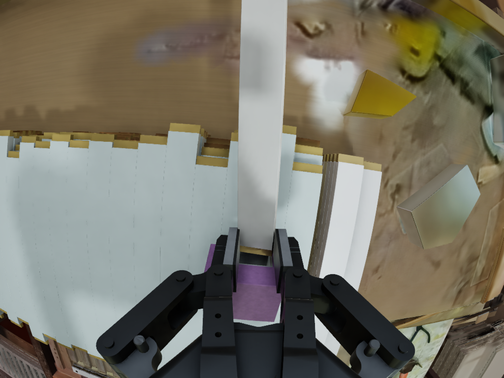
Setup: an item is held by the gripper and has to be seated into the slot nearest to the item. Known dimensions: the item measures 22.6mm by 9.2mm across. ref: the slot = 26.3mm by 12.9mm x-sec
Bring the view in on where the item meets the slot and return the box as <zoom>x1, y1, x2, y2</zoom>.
<zoom>160, 130, 330, 300</zoom>
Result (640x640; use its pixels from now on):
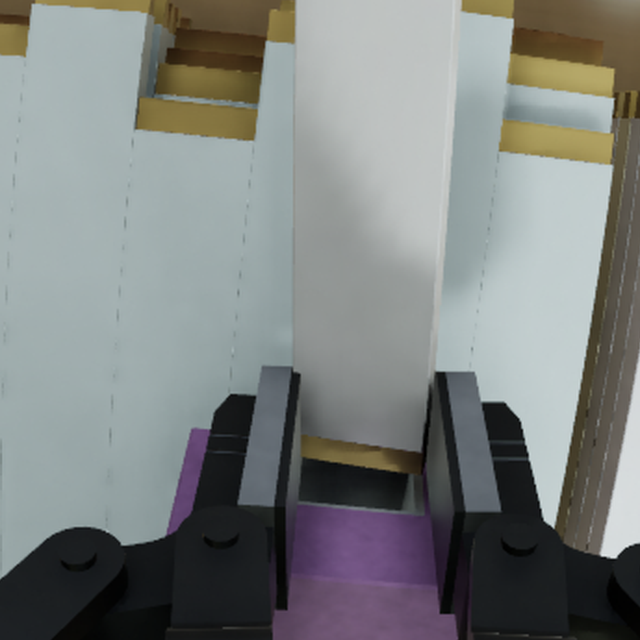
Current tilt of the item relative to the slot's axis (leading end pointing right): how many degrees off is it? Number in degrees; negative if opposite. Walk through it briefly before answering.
Leading end at (360, 458)
50 mm back along its center line: (372, 194)
If it were straight, that would be at (402, 205)
The difference has a component of 32.0 px left
At about 6.62 px/mm, that's 32.0 / 6.62 = 4.8 mm
Its tail end leans asin(4.8 / 50) = 6° that way, so its leading end points right
=> 6
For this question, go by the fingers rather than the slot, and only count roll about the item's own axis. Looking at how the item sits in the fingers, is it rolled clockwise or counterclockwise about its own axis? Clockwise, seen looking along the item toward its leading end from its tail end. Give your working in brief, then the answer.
Across its leading end, its midline runs from (298, 449) to (424, 468)
Square in the fingers, that would run from (296, 456) to (424, 460)
So it's rolled about 12° clockwise
=> Clockwise
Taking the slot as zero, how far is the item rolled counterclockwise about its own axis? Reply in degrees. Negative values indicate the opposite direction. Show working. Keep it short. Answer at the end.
Across its leading end, its midline runs from (298, 449) to (424, 468)
Matched to the slot, that would run from (296, 456) to (424, 460)
So it's rolled about 12° clockwise
=> -12
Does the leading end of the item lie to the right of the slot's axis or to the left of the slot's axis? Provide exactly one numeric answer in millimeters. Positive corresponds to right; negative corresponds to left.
2.8
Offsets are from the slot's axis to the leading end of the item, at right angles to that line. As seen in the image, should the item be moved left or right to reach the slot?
Left
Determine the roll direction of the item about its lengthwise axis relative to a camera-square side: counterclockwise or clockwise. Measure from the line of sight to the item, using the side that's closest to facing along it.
Clockwise
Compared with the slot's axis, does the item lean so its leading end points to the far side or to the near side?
Near side
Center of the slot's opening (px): (341, 481)
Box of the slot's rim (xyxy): [265, 450, 415, 512]
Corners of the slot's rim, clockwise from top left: (271, 450), (412, 464), (415, 512), (265, 497)
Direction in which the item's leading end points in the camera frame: [-0.03, 0.92, 0.39]
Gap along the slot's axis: 6.0 mm
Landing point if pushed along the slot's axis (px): (356, 483)
